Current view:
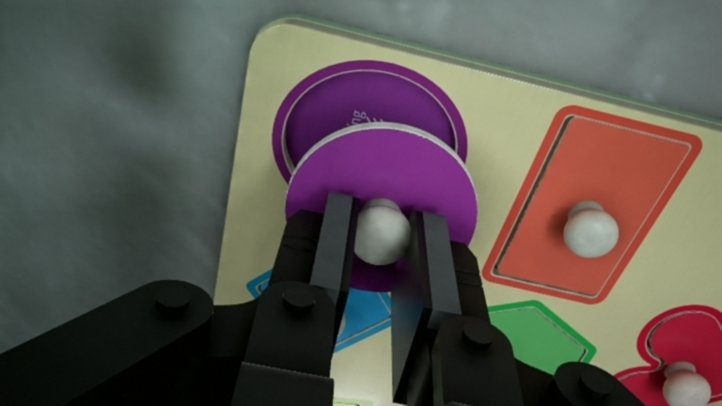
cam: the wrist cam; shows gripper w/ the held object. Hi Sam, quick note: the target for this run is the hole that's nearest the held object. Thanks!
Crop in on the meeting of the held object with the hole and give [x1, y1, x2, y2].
[130, 0, 520, 390]
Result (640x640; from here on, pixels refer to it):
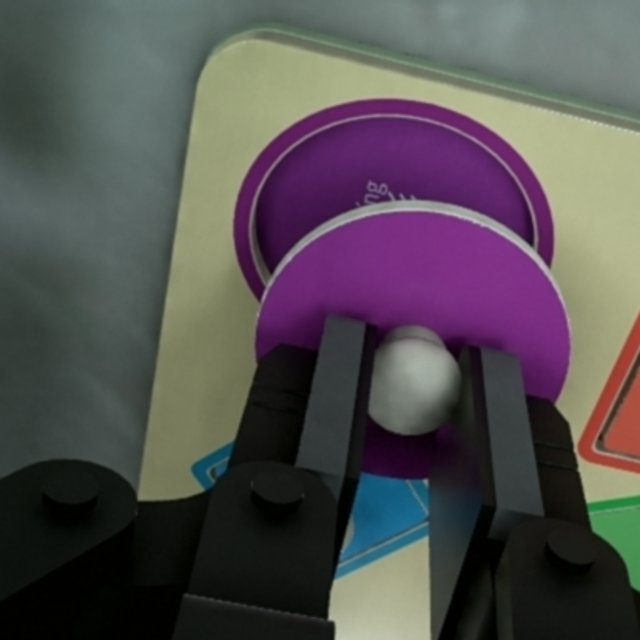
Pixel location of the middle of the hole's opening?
(392, 245)
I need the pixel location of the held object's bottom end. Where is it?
(412, 342)
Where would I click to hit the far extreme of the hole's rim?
(380, 354)
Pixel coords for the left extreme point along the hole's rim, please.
(250, 229)
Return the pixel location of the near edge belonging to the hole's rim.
(405, 117)
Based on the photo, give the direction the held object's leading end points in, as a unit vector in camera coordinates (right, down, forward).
[0.04, -0.51, 0.86]
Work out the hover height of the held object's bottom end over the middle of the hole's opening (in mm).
24.0
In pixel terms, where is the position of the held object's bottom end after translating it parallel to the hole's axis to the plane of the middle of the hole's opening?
(421, 244)
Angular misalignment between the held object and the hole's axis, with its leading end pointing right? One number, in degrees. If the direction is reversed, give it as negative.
-2
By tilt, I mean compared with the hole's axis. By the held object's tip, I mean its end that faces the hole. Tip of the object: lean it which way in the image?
Right
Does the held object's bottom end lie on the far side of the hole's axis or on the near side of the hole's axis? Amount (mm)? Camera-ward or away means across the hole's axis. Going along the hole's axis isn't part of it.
0.7 mm to the near side
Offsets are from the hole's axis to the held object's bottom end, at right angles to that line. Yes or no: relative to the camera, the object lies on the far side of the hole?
No
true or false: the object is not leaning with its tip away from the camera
false
